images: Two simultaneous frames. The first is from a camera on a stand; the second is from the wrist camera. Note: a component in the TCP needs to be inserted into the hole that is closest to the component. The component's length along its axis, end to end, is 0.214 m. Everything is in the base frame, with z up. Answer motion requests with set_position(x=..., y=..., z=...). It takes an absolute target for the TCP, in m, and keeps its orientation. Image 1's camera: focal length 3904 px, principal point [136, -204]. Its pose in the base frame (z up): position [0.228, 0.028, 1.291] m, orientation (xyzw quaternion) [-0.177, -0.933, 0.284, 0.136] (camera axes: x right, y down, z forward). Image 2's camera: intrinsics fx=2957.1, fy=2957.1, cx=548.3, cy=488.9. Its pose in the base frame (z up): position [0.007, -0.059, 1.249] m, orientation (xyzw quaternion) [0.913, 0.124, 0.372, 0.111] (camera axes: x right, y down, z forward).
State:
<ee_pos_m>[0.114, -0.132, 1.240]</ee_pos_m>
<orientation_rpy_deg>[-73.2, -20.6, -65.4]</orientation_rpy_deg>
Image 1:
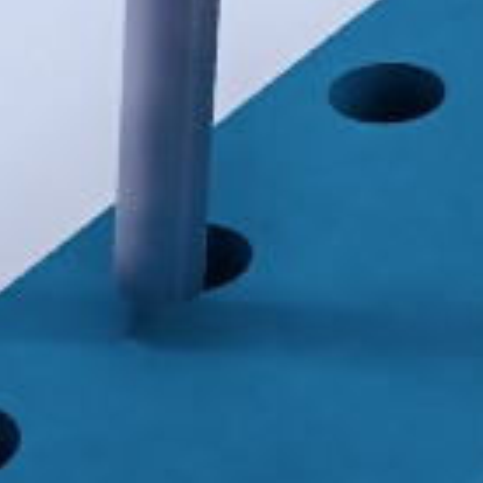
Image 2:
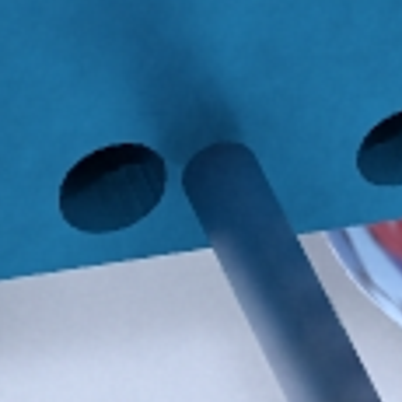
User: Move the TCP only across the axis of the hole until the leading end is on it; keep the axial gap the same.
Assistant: set_position(x=0.109, y=-0.137, z=1.237)
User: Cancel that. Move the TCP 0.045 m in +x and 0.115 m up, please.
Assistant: set_position(x=0.159, y=-0.132, z=1.355)
